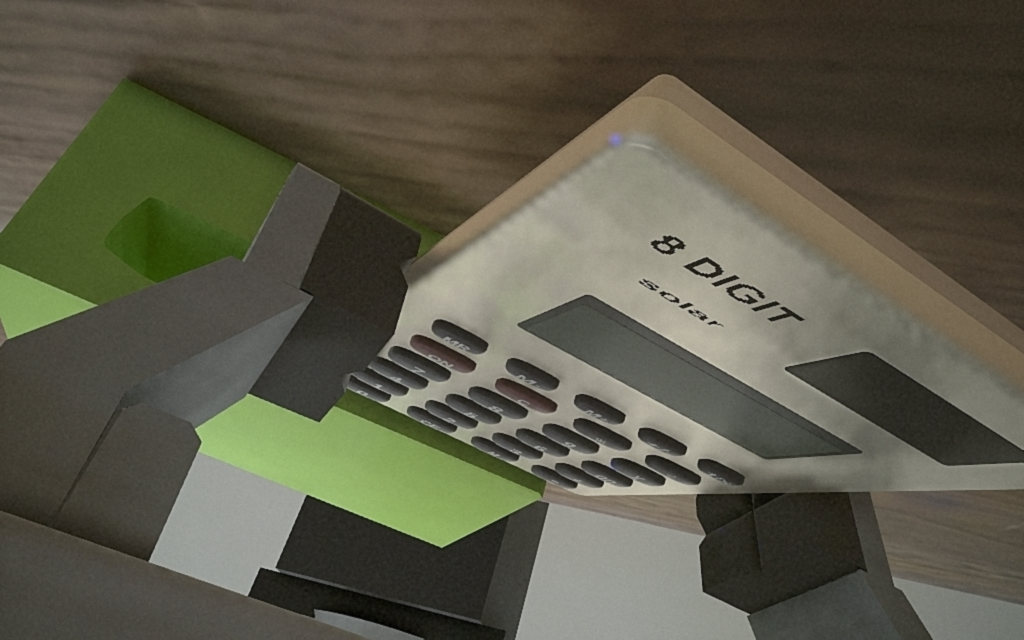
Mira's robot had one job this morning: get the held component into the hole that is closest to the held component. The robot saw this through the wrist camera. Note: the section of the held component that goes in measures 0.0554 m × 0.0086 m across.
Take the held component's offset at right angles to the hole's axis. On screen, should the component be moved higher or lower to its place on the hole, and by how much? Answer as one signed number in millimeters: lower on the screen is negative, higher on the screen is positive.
+21 mm
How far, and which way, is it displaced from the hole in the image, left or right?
27 mm right
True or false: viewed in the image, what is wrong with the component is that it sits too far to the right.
True
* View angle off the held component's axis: 24.8°
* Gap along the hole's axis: 0.9 cm
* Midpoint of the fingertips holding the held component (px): (581, 358)
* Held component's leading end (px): (449, 417)
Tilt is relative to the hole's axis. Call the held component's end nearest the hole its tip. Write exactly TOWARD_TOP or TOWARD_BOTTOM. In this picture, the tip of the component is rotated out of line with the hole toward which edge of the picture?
TOWARD_TOP
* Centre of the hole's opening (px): (290, 300)
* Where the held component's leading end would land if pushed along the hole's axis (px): (432, 433)
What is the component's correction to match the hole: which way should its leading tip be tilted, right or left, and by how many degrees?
Right, 5.7 degrees
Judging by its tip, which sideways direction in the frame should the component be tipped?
Right
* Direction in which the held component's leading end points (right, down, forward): [-0.48, 0.19, 0.85]
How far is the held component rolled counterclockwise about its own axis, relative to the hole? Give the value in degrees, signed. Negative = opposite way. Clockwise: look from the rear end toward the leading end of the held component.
0.9
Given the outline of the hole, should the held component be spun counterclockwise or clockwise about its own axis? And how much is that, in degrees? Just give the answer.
Clockwise, 0.9°
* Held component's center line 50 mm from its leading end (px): (634, 378)
